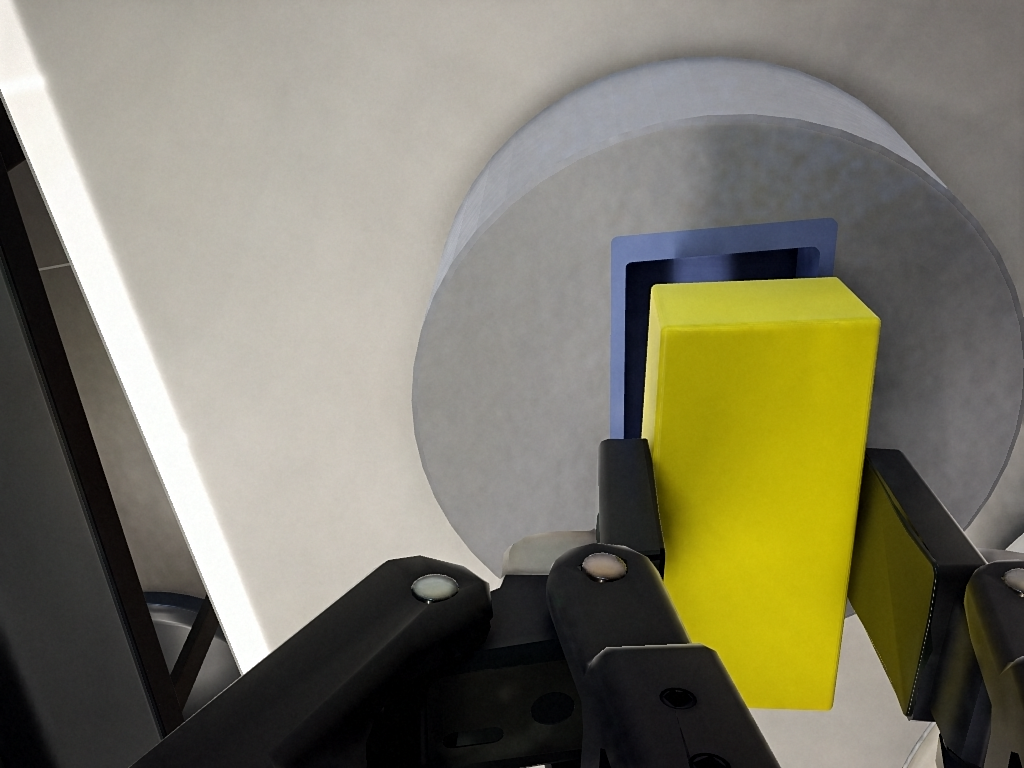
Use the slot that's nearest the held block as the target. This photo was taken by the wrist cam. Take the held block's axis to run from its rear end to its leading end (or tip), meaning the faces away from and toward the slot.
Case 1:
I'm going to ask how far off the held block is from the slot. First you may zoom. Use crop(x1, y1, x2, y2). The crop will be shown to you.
crop(420, 180, 990, 750)
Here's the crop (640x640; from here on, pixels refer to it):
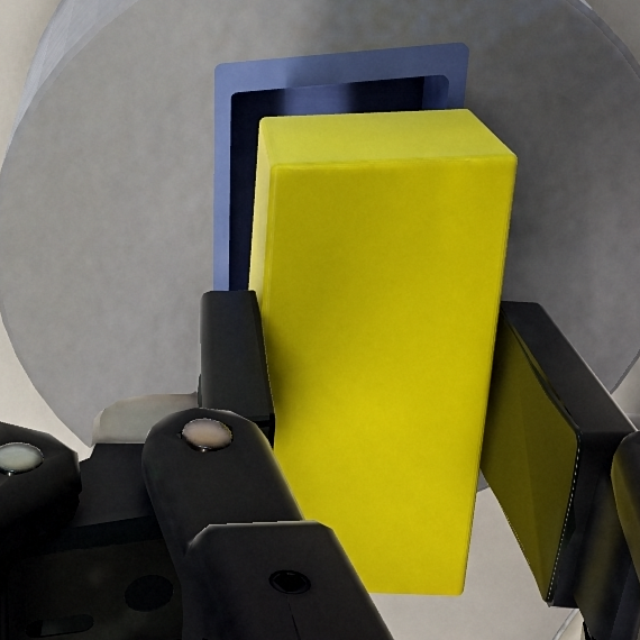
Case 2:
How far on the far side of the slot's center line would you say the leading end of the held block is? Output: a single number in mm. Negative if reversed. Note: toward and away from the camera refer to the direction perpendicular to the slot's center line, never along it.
0
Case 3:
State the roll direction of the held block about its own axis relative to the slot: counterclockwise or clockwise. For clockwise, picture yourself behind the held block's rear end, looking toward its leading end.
clockwise
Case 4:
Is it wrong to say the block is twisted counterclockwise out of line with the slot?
Yes
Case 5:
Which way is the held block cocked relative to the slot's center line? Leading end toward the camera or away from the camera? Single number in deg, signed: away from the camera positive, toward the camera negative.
+10
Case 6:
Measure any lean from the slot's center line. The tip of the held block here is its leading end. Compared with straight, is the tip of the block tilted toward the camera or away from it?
The tip is tilted 10° away from the camera.
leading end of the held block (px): (346, 307)
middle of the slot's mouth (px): (329, 266)
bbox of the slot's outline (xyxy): [226, 77, 450, 428]
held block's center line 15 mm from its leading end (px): (361, 347)
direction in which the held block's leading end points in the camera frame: [0.05, -0.31, 0.95]
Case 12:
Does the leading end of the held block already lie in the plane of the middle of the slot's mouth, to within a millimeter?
no
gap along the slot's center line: 13 mm
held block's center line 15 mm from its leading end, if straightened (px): (359, 364)
